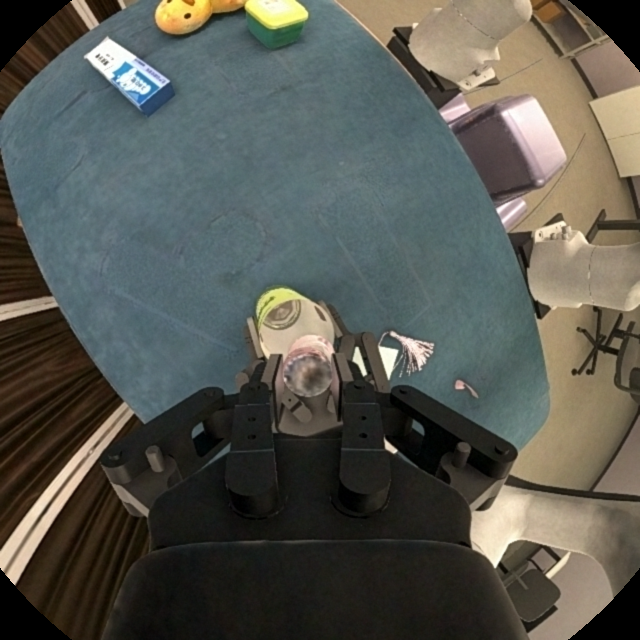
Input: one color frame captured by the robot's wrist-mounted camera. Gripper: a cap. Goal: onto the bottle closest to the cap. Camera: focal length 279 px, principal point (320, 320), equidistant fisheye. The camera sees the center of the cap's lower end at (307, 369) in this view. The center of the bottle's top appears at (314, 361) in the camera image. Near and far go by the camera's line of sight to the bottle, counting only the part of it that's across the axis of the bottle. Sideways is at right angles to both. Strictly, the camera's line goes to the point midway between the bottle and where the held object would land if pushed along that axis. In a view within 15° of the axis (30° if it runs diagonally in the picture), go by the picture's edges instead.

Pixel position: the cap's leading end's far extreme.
(316, 388)

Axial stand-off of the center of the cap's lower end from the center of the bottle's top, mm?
12.7 mm

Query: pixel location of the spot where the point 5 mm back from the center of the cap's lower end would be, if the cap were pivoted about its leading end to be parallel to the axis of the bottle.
(308, 372)

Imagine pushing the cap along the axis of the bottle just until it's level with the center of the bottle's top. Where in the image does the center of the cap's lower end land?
(304, 362)

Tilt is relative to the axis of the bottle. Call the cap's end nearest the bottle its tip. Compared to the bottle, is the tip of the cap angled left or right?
Right.

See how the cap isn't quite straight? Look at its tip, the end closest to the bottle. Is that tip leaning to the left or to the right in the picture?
Right
